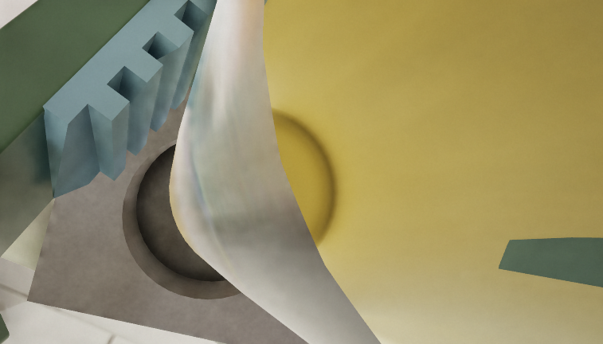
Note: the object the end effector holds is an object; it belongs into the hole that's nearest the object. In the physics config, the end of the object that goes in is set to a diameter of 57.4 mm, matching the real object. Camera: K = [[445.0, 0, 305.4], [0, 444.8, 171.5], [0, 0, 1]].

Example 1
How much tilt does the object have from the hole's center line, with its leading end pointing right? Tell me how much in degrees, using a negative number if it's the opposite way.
-11
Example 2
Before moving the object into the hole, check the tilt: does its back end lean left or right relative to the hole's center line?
right
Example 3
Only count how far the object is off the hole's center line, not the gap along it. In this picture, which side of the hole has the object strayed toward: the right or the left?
It has strayed toward the right.
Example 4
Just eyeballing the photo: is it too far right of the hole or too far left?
It's too far right.
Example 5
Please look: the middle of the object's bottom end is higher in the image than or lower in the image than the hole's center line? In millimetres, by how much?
10 mm higher
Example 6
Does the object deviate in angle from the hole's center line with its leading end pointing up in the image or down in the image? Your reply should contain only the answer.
down
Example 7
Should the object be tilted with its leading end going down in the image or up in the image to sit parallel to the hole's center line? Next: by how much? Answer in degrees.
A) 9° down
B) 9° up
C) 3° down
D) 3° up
B
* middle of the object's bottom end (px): [256, 190]
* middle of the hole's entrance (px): [210, 217]
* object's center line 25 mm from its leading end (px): [276, 184]
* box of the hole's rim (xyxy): [122, 133, 293, 298]
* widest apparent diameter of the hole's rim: 172 px
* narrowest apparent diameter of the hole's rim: 165 px
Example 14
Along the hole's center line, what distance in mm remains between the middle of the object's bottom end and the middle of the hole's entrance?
Unclear when looking along the axis: about 1 to 18 mm. A look from the side would settle it.
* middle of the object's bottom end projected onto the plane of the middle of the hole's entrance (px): [255, 187]
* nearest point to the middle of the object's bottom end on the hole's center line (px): [208, 221]
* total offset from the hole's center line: 19 mm
